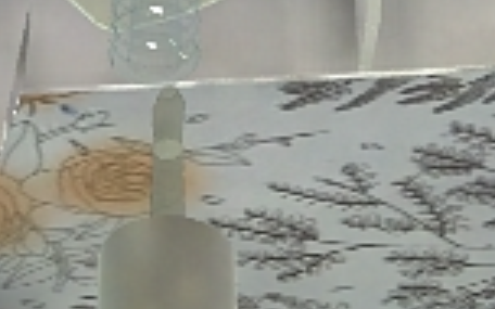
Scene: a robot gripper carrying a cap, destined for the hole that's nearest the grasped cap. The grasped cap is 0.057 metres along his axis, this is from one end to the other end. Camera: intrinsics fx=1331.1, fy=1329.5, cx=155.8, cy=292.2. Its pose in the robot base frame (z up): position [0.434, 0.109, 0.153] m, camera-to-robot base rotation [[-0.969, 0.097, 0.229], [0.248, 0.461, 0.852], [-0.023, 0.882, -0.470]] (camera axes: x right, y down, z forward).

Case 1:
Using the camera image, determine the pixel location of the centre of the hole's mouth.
(154, 62)

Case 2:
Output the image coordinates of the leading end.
(168, 91)

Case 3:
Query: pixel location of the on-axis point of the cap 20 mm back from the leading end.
(167, 211)

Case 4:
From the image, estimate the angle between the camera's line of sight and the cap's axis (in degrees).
44

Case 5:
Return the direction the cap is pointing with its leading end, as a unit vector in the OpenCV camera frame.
[0.01, -0.79, 0.61]

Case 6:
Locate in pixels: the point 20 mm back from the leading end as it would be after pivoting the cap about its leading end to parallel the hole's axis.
(165, 227)

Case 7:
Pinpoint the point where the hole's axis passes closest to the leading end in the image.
(153, 81)

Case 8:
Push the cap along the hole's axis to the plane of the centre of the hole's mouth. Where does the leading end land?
(168, 72)

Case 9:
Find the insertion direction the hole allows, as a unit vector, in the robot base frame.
[0.00, 0.00, -1.00]

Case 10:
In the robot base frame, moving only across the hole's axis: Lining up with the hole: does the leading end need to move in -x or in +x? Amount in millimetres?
1 mm +x

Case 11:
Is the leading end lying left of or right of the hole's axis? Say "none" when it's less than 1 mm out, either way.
Right

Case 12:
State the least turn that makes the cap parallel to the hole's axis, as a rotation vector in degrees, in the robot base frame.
[-9, 3, 0]

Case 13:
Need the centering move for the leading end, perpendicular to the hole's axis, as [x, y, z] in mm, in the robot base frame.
[1.3, -2.4, 0.0]

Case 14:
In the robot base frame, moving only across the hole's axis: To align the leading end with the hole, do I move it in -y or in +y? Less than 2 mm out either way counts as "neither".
-y

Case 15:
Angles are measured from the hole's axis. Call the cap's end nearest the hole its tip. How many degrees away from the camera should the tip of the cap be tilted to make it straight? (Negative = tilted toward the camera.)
-9°

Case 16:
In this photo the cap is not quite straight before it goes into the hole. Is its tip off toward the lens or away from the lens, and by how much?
Away from the lens, 9°

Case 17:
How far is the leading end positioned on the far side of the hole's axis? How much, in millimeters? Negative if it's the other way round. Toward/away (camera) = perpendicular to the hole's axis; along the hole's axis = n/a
2
